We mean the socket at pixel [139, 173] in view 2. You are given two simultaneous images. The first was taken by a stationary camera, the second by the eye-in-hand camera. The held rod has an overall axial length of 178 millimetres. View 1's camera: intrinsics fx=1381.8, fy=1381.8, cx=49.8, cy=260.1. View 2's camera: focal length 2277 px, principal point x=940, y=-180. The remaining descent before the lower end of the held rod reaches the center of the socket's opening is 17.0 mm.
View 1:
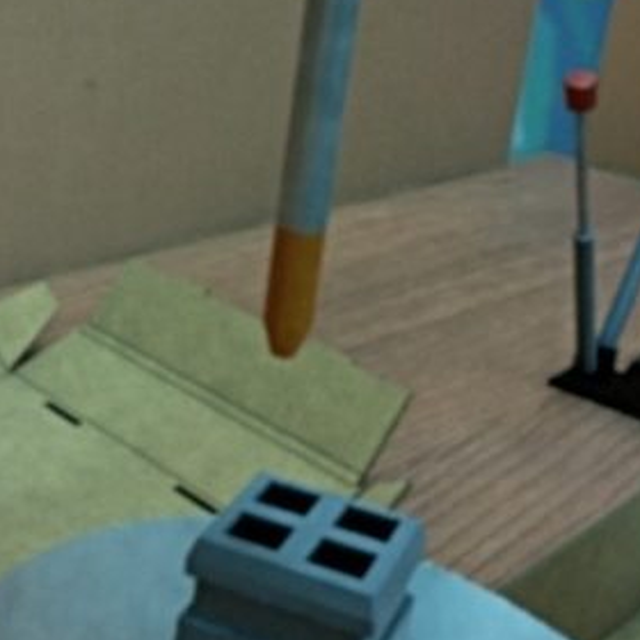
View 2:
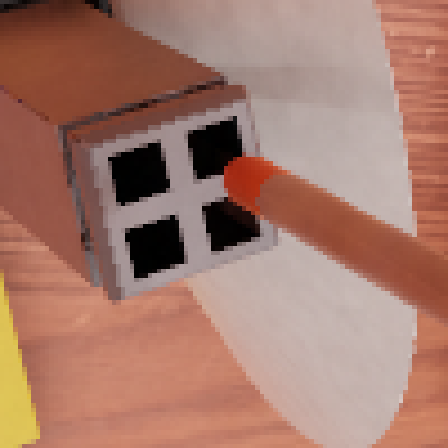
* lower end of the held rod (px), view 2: x=235, y=172
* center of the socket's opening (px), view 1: x=259, y=531

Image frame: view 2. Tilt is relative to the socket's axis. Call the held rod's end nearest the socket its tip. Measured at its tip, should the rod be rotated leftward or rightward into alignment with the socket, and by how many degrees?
Rightward, 2°

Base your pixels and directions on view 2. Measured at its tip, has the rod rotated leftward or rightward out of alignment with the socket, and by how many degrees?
Leftward, 2°
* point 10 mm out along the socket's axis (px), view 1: x=271, y=444
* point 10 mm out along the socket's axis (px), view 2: x=163, y=193
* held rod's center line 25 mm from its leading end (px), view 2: x=320, y=219
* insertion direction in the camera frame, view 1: [-0.08, 0.94, 0.34]

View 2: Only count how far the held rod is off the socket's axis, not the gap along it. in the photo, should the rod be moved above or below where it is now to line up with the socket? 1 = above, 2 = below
2
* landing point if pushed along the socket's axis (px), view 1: x=261, y=500
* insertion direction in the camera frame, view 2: [-0.56, -0.09, 0.83]
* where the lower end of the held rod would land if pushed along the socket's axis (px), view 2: x=190, y=139
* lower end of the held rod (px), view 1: x=282, y=355
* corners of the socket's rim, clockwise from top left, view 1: x=242, y=510, x=296, y=528, x=276, y=553, x=220, y=535
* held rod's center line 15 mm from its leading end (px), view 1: x=301, y=216

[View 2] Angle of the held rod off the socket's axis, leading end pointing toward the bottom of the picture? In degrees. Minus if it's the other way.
+1

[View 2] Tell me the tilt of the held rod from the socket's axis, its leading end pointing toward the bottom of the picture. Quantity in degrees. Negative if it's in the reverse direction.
+1

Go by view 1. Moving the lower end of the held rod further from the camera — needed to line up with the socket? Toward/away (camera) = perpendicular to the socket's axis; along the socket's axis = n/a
no

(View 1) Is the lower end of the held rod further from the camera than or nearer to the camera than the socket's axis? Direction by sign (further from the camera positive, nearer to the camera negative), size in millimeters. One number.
+7

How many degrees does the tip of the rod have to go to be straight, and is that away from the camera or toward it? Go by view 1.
3°, away from the camera

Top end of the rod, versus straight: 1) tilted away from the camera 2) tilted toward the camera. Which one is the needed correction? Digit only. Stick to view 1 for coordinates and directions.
2
